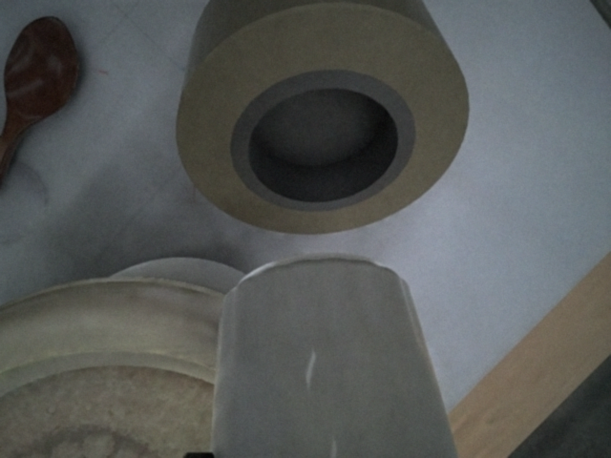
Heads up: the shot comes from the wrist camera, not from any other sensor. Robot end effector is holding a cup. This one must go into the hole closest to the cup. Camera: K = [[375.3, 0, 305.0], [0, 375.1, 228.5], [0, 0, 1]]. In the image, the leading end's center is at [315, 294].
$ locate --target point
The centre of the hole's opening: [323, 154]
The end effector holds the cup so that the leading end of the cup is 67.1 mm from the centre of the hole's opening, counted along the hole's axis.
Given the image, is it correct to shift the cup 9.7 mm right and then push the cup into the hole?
Yes. It's already straight, so go ahead.
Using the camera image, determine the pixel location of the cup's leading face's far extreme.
[320, 324]
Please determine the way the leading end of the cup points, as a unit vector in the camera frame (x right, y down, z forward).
[-0.08, -0.81, 0.58]
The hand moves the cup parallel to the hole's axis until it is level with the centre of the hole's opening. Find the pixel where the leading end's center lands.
[301, 157]
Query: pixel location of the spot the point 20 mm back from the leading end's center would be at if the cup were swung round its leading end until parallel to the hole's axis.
[320, 353]
